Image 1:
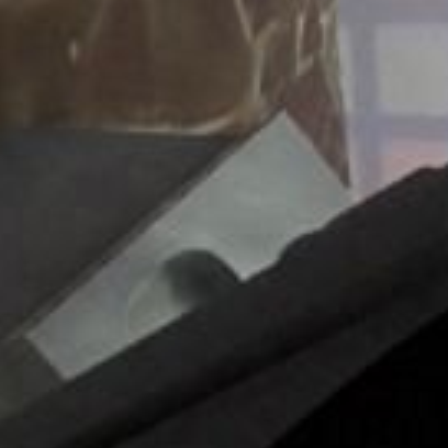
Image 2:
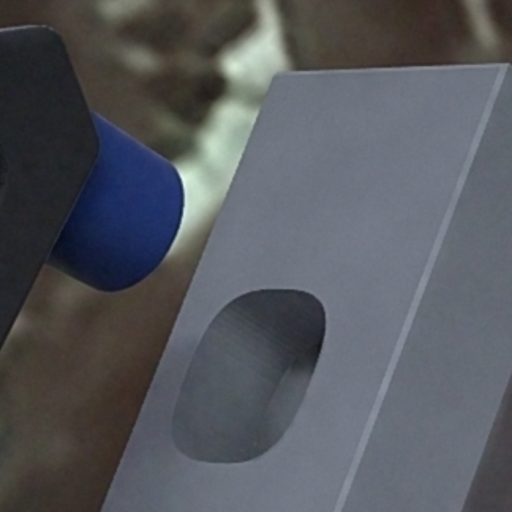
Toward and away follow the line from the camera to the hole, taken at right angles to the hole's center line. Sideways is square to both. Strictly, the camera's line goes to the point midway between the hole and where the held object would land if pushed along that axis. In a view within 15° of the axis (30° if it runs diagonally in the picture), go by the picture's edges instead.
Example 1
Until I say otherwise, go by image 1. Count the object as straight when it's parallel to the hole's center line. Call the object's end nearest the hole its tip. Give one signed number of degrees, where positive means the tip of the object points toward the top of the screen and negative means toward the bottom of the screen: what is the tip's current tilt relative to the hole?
7
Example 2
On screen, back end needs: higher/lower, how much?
Higher, 7°
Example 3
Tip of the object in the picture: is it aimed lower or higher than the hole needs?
higher
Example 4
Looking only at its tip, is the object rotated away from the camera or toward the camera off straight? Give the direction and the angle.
Away from the camera, 2°
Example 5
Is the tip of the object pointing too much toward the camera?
No
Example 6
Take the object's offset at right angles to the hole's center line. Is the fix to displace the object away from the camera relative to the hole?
No
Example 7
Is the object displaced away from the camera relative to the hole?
Yes
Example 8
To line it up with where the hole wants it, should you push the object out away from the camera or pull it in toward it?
Pull in
